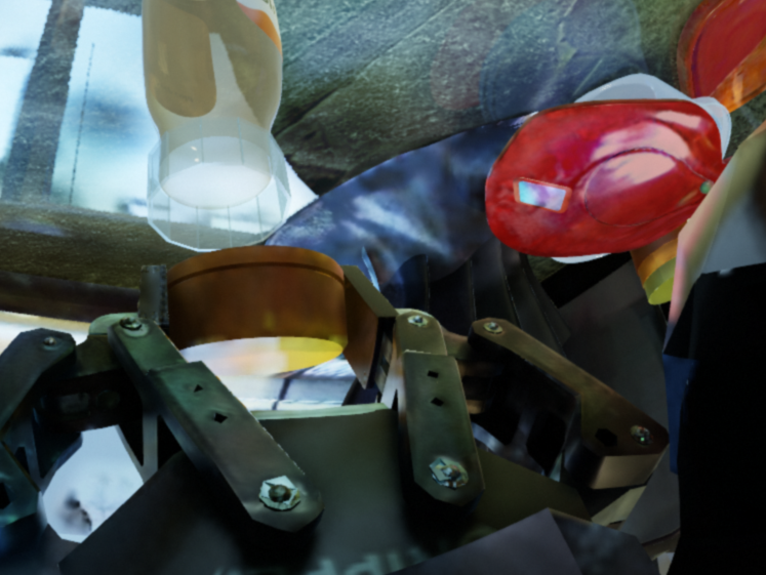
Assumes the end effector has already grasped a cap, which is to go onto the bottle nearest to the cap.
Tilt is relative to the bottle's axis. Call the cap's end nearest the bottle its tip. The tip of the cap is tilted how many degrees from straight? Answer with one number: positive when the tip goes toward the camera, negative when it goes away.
+10°
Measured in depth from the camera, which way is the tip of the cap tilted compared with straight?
Toward the camera
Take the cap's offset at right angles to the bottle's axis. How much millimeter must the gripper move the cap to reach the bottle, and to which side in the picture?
8.4 mm to the left
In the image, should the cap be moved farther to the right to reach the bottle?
No
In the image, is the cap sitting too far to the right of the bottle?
Yes
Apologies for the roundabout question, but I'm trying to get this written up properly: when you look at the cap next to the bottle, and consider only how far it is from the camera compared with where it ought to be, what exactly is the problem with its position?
It's too close to the camera
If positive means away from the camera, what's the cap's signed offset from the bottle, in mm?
-0.9 mm
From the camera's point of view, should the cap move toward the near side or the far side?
Toward the far side.
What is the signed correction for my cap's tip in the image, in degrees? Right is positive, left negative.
-2°
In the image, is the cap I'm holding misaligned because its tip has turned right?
Yes
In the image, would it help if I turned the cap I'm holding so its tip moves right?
No
